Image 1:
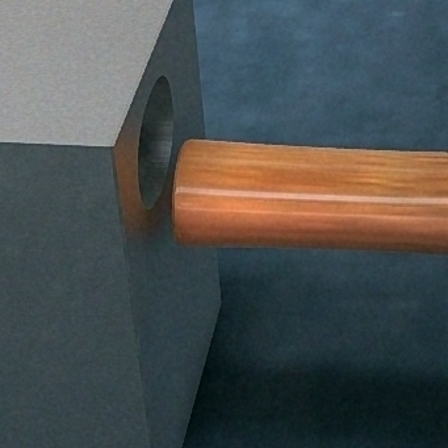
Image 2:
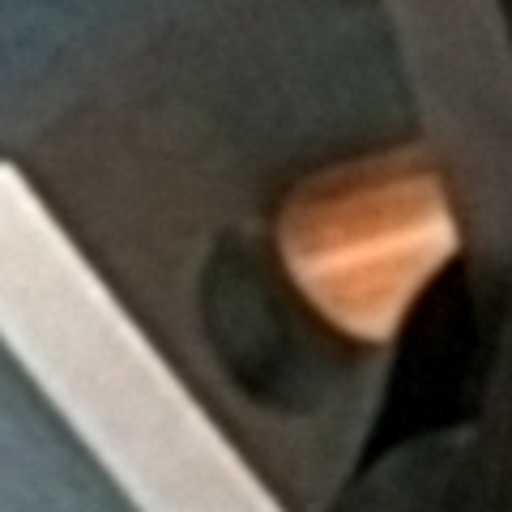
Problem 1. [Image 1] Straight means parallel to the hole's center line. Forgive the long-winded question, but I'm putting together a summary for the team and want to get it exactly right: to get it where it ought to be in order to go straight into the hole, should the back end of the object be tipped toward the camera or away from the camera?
Toward
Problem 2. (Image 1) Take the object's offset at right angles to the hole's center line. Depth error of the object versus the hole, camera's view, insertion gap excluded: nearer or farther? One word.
farther
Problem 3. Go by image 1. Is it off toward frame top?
No
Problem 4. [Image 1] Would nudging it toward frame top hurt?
No
